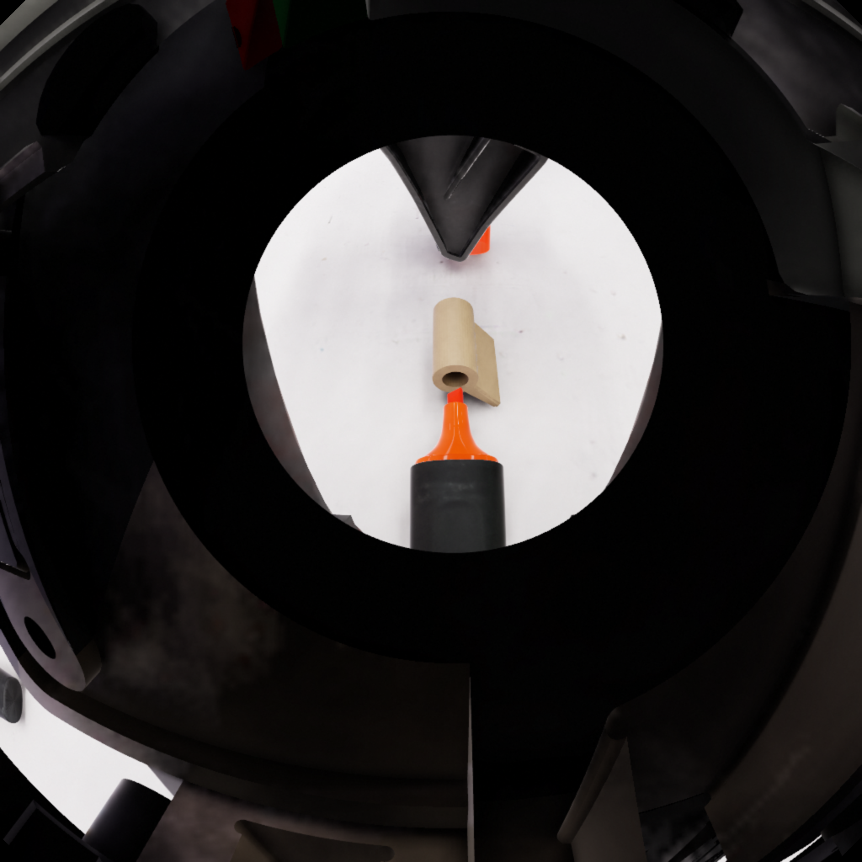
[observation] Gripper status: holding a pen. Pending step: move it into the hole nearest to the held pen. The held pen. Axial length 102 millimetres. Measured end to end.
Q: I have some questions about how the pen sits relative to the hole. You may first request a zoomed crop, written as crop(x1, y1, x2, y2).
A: crop(360, 300, 520, 460)
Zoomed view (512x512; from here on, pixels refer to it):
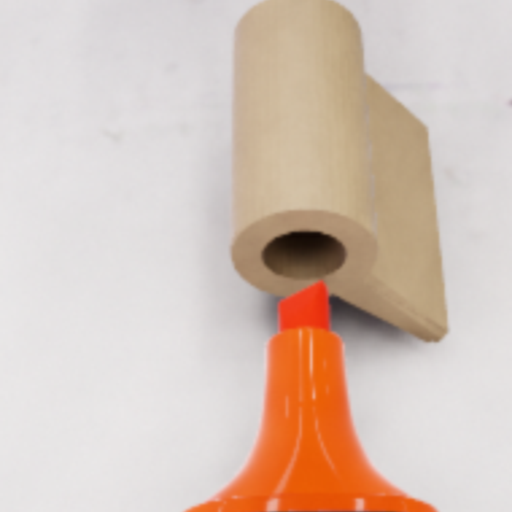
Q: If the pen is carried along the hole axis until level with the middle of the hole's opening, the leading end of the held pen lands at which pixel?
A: (303, 219)
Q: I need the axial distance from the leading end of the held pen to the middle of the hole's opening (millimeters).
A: 9.0 mm
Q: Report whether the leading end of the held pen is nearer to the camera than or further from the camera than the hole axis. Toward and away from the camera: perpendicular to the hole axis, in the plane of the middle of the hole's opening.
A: Nearer
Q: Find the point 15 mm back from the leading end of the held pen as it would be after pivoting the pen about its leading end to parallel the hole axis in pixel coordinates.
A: (308, 412)
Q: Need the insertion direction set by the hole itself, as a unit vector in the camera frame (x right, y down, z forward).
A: [0.01, -0.86, 0.51]
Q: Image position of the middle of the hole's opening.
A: (304, 255)
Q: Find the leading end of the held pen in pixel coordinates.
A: (305, 286)
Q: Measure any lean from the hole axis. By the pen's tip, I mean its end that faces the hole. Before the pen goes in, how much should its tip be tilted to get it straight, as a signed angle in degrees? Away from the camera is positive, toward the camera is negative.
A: +6°
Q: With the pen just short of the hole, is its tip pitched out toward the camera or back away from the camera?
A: Out toward the camera
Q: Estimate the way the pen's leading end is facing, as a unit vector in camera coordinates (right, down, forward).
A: [0.01, -0.91, 0.42]
